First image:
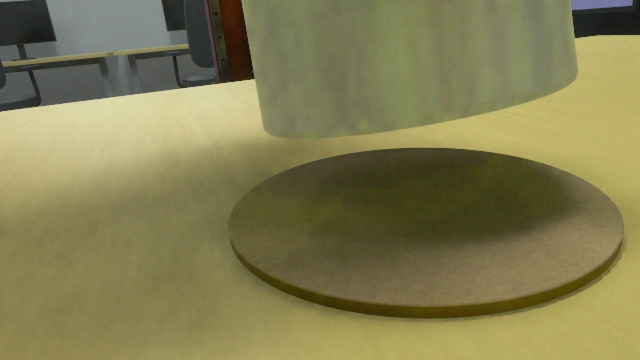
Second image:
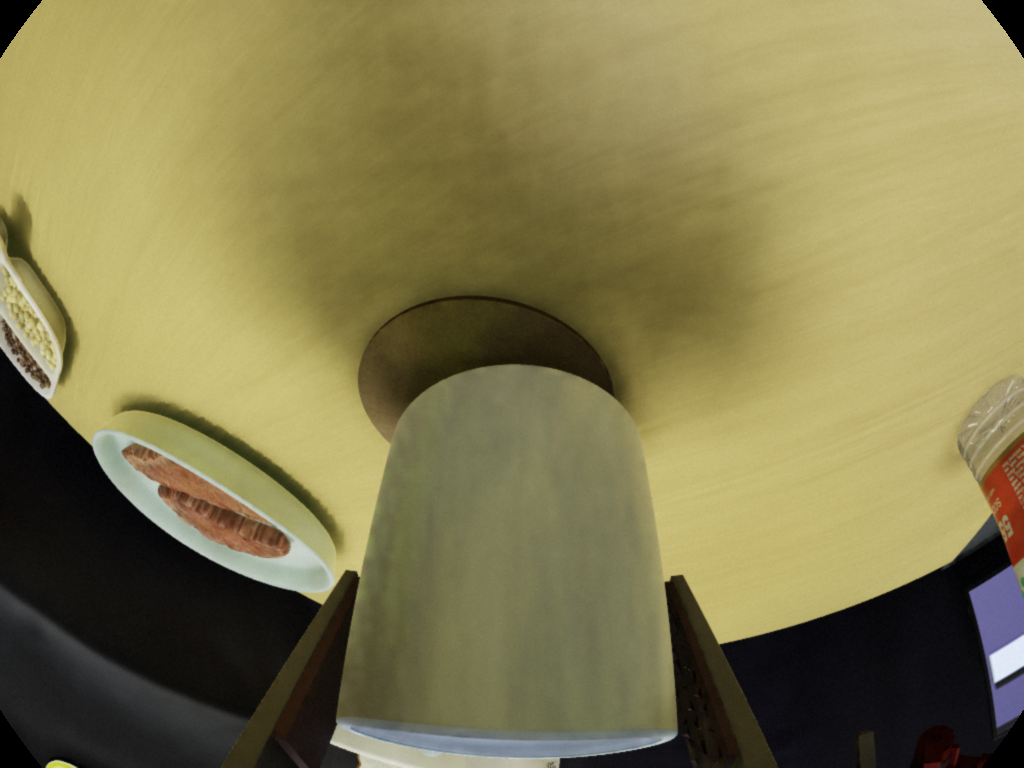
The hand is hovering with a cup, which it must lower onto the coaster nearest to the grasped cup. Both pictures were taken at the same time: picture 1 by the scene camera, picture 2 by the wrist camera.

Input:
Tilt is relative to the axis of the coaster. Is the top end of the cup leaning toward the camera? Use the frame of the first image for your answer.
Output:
No

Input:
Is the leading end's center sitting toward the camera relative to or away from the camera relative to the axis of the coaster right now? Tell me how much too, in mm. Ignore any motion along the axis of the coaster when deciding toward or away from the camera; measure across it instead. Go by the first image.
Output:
away, 15 mm

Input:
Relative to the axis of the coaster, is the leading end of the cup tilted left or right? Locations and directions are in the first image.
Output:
right

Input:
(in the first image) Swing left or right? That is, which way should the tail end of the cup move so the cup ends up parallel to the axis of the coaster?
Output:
right
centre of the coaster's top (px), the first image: [408, 196]
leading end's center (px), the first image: [408, 103]
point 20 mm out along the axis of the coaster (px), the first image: [406, 126]
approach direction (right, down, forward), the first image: [0.09, 0.94, 0.33]
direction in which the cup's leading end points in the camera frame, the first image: [0.19, 0.95, 0.25]
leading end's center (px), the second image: [516, 466]
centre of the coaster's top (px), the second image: [482, 412]
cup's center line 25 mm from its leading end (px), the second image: [514, 526]
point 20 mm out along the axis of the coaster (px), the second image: [474, 454]
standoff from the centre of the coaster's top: 23 mm
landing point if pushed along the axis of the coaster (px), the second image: [521, 416]
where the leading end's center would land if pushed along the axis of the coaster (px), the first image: [410, 178]

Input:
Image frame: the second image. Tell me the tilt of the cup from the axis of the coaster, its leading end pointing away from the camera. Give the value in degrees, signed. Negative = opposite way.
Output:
7

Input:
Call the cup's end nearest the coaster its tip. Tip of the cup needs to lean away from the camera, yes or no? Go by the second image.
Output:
No
